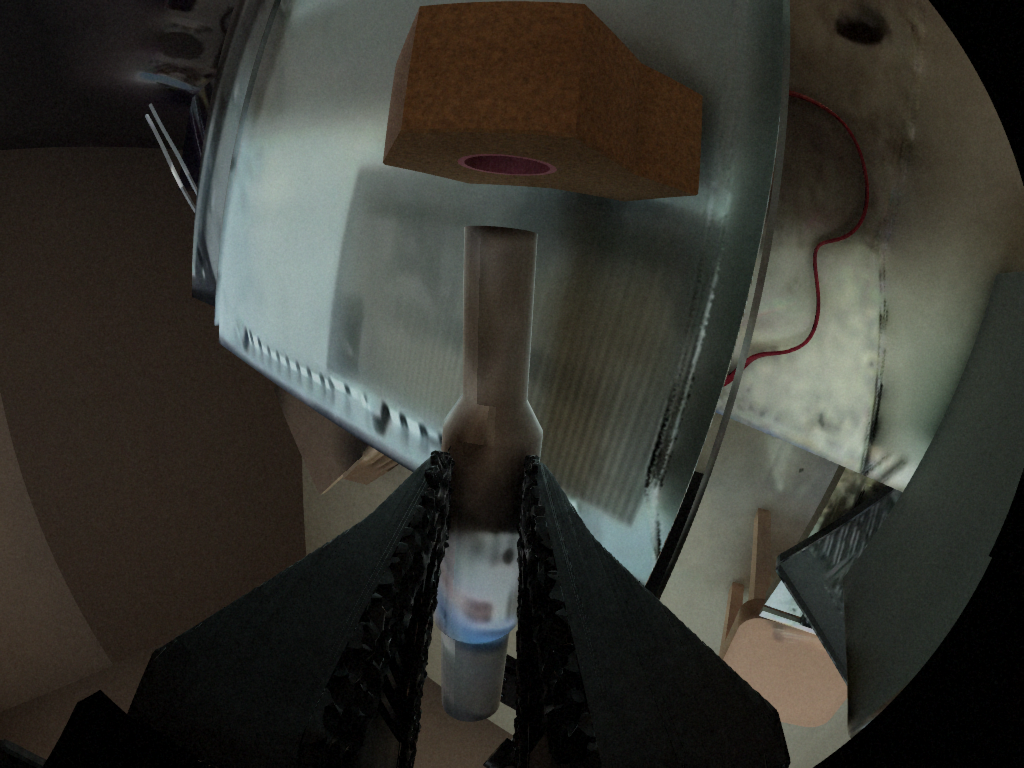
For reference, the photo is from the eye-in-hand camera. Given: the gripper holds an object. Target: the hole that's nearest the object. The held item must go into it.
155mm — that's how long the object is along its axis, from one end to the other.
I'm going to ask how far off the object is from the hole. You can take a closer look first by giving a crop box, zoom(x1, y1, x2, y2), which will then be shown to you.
zoom(260, 80, 730, 550)
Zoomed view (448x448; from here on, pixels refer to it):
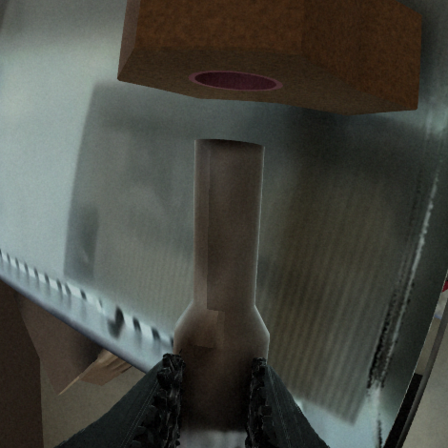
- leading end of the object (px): (230, 141)
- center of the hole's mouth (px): (235, 81)
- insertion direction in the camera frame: [0.09, -0.96, -0.26]
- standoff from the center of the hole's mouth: 0.015 m
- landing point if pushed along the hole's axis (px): (235, 79)
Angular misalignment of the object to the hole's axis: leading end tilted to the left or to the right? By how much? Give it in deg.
0 degrees
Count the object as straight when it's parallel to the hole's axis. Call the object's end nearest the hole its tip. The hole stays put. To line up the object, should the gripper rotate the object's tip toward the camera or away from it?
Rotate the tip 3° toward the camera.
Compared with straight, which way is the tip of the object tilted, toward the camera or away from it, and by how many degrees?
Away from the camera, 3°
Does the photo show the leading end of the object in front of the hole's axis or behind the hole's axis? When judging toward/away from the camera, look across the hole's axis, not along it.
in front
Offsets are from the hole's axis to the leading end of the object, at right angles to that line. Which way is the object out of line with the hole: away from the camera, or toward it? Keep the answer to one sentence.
It is out of line toward the camera.
